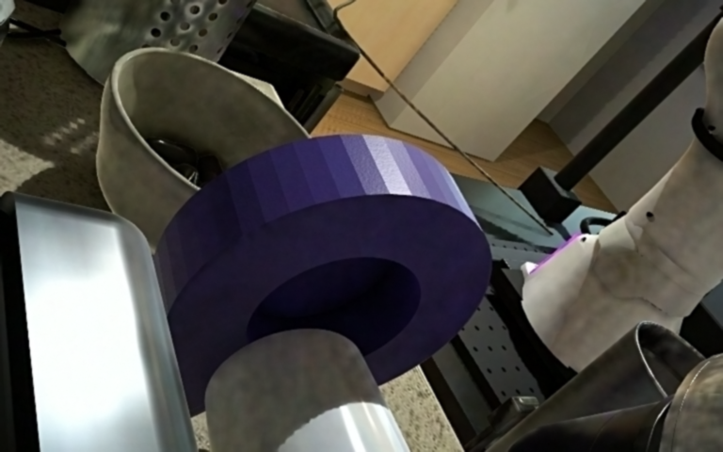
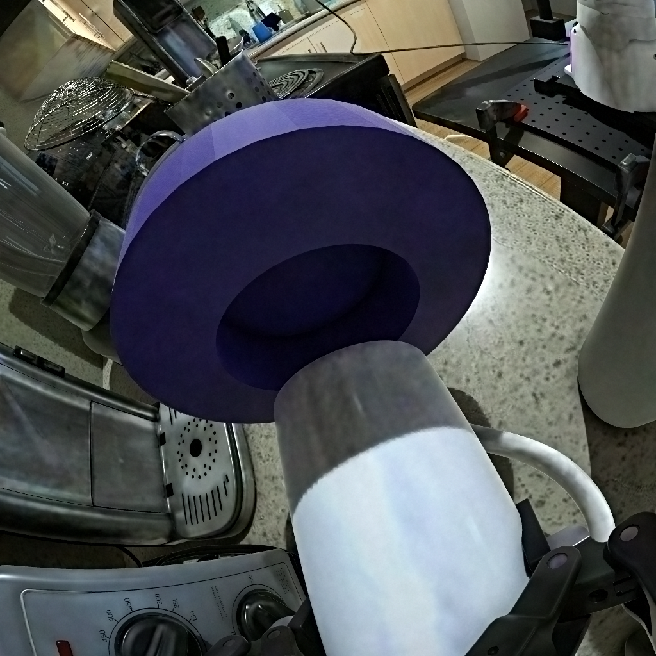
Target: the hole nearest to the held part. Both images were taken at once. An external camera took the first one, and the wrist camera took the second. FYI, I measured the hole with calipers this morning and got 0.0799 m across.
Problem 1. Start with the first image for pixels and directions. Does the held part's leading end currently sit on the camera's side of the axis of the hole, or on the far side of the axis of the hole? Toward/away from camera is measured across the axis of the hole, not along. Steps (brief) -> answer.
The first image: leading end at (283, 377), hole at (335, 318)
The second image: leading end at (350, 388), hole at (324, 333)
Let g be the gap along the axis, d the offset away from the first image's camera, and s the offset to the right in the first image
s ≈ -29.7 mm
In the first image it looks 16.8 mm out along the axis: 0.83 g + 0.55 d + 0.03 s = 16.8
In the second image it looks 1.3 mm across the axis (right is positive): 0.87 d + 0.49 s = 1.3
Solving: g = 9.2 mm, d = 18.2 mm
Answer: Far side

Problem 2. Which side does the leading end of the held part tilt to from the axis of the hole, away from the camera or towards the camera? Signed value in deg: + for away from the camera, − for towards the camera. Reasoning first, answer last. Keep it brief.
If it were straight, the held part would be seen about 59° from end-on
It's seen about 56° from end-on
Its back end leans 59 - 56 = 3° towards the camera, so its leading end points away from the camera
Answer: +3

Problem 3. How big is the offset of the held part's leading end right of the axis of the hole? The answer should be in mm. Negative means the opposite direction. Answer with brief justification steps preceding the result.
Leading end at (283, 377), hole at (335, 318)
Gap along the axis ≈ 9.0 mm
Pushed straight in, it lands at (279, 360)
Its miss has a component of 66.8 px left
Scale that way ≈ 2.25 px/mm
Offset = 66.8 / 2.25 = 29.7 mm
Answer: -29.7
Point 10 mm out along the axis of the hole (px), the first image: (342, 336)
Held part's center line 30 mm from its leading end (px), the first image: (301, 434)
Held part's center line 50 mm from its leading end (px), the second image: (390, 492)
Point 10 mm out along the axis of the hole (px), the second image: (333, 354)
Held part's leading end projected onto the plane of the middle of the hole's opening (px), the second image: (343, 371)

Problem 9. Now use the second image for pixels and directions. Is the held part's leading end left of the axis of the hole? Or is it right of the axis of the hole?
Right

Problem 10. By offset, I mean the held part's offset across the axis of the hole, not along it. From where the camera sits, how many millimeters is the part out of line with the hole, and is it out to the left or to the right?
1.1 mm, to the right
